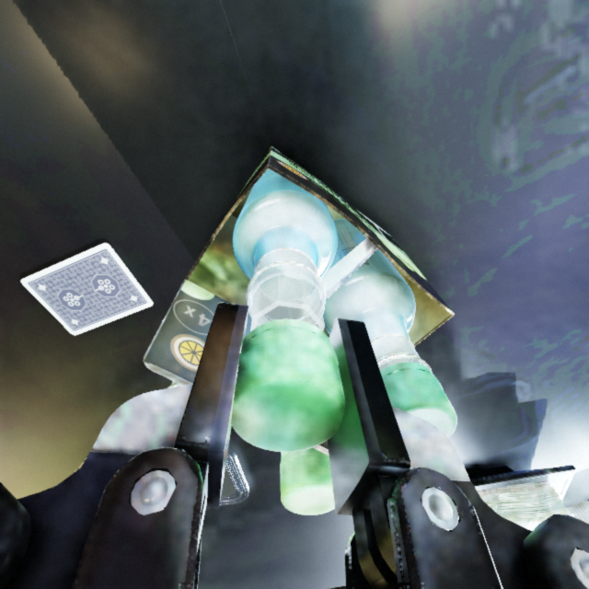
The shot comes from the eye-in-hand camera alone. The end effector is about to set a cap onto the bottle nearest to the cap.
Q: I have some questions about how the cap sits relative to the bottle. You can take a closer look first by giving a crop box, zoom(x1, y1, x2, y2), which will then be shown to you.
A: zoom(220, 240, 430, 450)
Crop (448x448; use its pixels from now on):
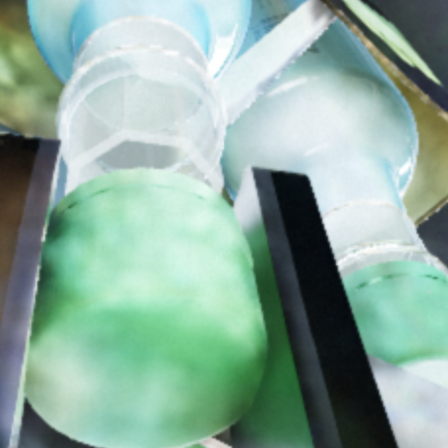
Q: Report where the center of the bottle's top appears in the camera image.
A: [142, 198]
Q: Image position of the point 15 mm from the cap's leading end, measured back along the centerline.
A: [143, 350]
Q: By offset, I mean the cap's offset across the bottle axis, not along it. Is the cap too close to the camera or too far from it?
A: Too far
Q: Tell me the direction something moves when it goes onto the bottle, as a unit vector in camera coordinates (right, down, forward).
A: [-0.03, -0.50, 0.87]
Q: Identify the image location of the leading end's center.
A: [142, 250]
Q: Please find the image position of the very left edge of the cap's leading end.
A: [39, 252]
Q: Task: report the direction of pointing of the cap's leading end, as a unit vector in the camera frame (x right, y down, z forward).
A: [-0.03, -0.50, 0.86]
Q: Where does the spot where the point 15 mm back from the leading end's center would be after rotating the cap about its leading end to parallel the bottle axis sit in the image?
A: [143, 350]
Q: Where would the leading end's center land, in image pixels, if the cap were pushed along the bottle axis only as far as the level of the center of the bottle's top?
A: [141, 224]
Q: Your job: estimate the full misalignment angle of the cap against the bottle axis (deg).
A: 0 deg
